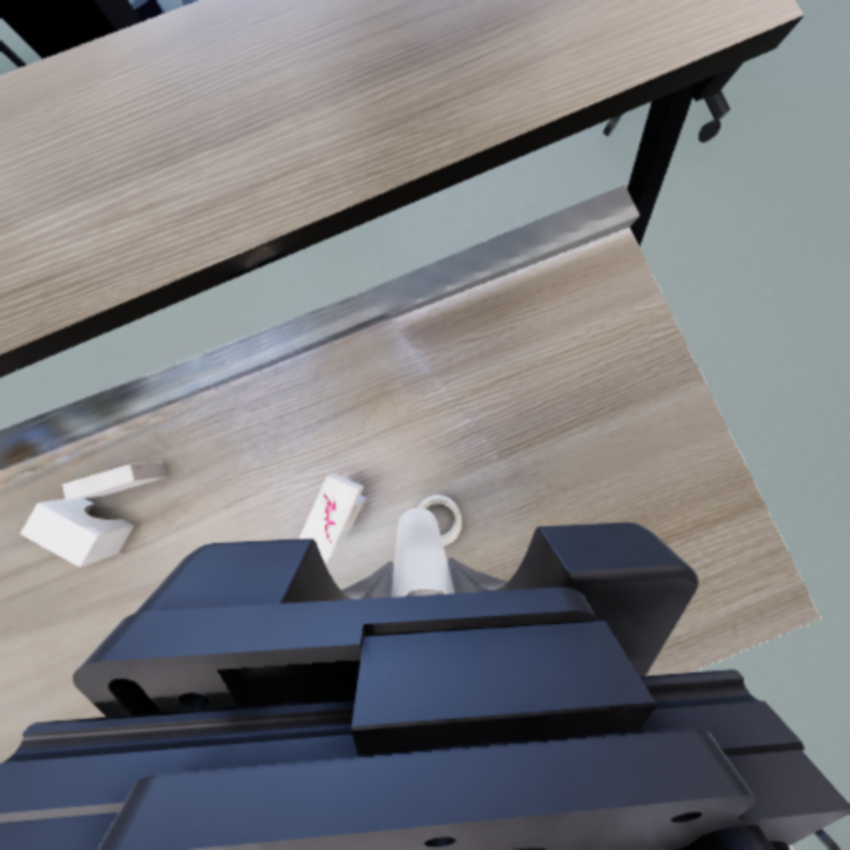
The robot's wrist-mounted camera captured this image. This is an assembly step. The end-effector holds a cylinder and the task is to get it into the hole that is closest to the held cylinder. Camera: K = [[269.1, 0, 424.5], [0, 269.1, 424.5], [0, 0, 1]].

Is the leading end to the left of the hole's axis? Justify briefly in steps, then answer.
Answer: Leading end at x=417, y=527, hole at x=437, y=522
Gap along the axis ≈ 37.2 mm
Pushed straight in, it lands at x=419, y=514
Its miss has a component of 18.1 px to the left
Scale that way ≈ 1.13 px/mm
Offset = 18.1 / 1.13 = 16.0 mm
Answer: yes
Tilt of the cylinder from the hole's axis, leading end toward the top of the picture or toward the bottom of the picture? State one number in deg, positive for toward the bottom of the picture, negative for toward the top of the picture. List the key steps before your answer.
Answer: Leading end at x=417, y=527
50 mm back along its center line: x=420, y=565
If it were straight, that would be at x=413, y=554
The difference has a component of 11.7 px toward the bottom of the picture
At about 1.84 px/mm, that's 11.7 / 1.84 = 6.4 mm
Its tail end leans asin(6.4 / 50) = 7° that way, so its leading end points toward the top of the picture
Answer: -7
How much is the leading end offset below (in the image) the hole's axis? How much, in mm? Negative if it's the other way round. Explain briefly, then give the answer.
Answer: Leading end at x=417, y=527, hole at x=437, y=522
Gap along the axis ≈ 37.2 mm
Pushed straight in, it lands at x=419, y=514
Its miss has a component of 7.9 px toward the top of the picture
Scale that way ≈ 1.16 px/mm
Offset = 7.9 / 1.16 = 6.8 mm
Answer: -6.8
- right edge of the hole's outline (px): x=456, y=522
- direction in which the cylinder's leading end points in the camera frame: [-0.05, -0.05, 1.00]
